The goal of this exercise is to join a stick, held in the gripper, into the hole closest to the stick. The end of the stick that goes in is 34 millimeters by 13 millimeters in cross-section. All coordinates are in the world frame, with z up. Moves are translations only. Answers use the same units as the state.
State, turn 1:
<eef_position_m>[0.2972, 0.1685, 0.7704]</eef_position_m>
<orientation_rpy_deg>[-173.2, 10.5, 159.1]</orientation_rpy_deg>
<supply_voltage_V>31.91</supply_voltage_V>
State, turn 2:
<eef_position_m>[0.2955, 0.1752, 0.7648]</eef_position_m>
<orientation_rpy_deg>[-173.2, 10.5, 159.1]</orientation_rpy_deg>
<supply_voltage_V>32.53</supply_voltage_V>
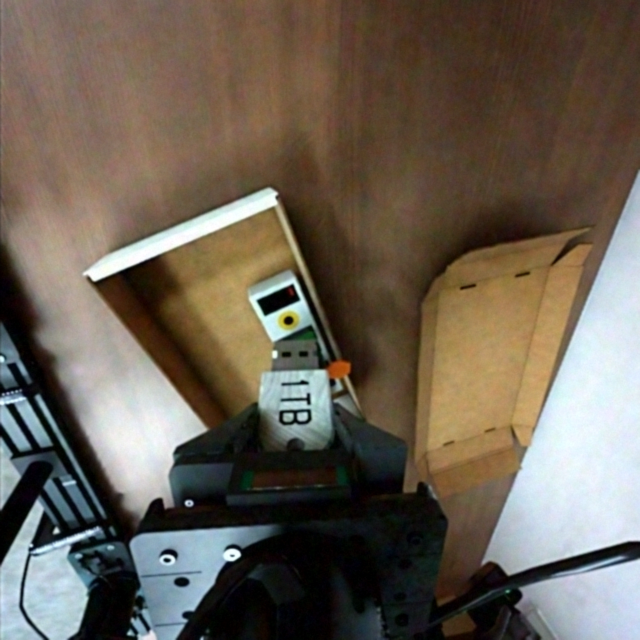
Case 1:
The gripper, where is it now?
[0.2955, 0.1752, 0.7648]
